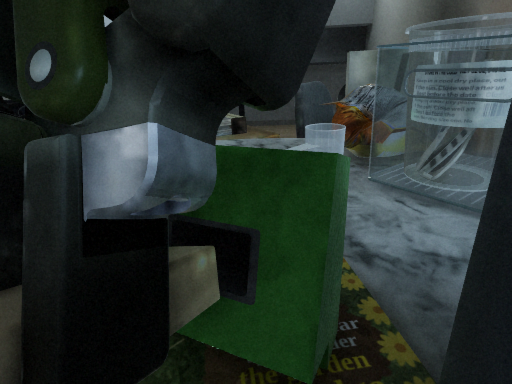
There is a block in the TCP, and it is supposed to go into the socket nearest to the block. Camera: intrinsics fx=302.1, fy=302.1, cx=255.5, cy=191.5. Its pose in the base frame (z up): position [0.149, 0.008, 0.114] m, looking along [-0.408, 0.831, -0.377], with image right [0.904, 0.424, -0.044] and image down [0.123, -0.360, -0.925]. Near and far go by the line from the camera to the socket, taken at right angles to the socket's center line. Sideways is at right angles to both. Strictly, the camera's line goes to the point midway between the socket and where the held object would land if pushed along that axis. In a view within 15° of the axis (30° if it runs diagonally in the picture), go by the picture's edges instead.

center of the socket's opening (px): (207, 256)
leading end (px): (180, 271)
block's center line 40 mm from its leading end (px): (40, 337)
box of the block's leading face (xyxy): [144, 245, 221, 299]
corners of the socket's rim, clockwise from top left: (172, 219), (251, 234), (246, 297), (169, 274)
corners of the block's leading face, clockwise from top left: (144, 246), (216, 245), (221, 299), (149, 295)
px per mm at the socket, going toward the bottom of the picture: 3.2
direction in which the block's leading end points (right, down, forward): [0.36, -0.03, 0.93]
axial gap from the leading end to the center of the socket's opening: 10 mm
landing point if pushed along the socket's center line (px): (200, 262)
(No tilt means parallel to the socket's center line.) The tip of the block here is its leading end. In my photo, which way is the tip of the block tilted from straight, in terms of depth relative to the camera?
Away from the camera
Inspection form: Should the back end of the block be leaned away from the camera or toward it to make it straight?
The back end should be leaned 4° away from the camera.
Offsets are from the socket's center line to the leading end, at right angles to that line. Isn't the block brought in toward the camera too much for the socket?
No
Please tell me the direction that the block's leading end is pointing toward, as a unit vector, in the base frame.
[-0.06, 0.94, -0.34]
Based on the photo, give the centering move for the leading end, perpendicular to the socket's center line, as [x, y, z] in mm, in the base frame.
[2.3, 0.8, 2.4]
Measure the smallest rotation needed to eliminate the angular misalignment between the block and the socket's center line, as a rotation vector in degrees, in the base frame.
[2, -1, -3]
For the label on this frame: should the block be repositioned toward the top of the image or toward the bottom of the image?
Top
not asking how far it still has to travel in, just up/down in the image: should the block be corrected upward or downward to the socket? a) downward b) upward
b
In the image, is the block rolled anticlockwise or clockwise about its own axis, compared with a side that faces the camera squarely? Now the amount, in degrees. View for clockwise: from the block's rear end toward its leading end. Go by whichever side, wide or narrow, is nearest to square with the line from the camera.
clockwise, 21°
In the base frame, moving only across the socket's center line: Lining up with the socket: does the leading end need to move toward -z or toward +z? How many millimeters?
+z, 2 mm
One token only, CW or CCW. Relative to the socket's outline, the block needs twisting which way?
CW
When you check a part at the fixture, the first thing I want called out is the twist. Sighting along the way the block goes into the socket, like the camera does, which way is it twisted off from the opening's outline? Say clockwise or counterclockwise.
counterclockwise
